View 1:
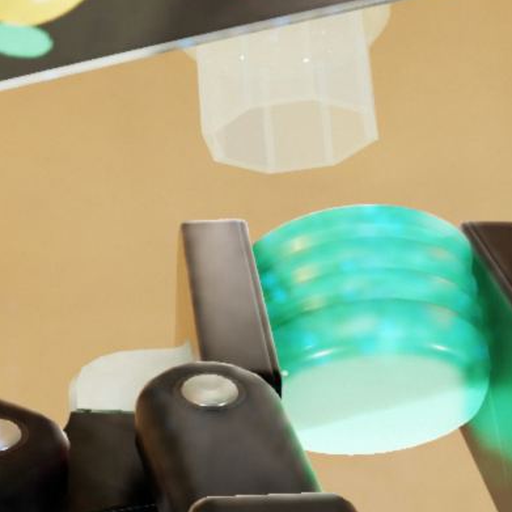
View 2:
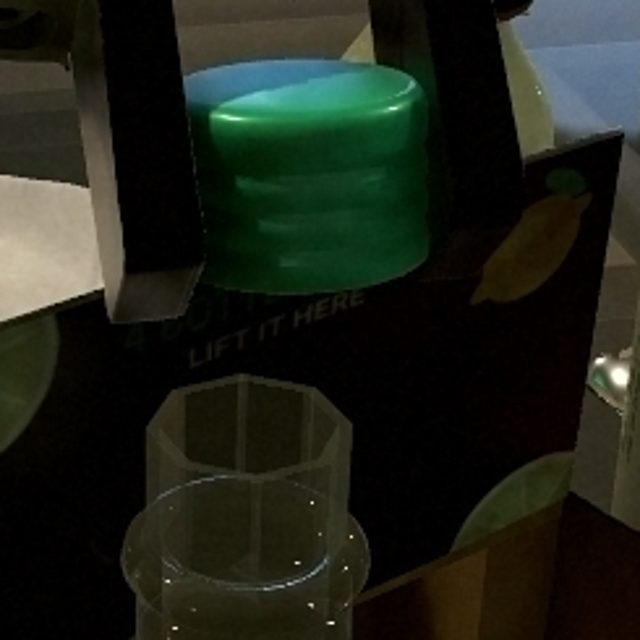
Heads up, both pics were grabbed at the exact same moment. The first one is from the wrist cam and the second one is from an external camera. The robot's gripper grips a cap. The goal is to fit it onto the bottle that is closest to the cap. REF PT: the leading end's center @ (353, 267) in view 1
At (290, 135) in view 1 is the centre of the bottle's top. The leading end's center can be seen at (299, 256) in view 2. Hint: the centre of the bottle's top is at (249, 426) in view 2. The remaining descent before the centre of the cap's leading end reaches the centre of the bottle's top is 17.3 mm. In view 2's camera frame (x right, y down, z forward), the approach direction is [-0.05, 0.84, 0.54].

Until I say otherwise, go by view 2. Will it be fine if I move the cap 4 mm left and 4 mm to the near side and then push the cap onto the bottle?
No. Swing the cap's rear end 4 degrees right and 11 degrees to the near side, pivoting on its leading end. Then make that move, and push it straight on.
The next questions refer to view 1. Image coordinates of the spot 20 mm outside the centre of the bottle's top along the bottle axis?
(305, 300)
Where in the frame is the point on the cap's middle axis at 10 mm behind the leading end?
(362, 348)
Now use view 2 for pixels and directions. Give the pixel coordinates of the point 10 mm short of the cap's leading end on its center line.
(296, 156)
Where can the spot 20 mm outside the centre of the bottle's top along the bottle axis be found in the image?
(254, 247)
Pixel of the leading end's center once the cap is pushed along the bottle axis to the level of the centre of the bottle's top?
(293, 407)
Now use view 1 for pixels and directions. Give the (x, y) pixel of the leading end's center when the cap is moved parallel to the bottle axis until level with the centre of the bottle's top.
(338, 124)
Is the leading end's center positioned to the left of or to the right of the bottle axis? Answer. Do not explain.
Right
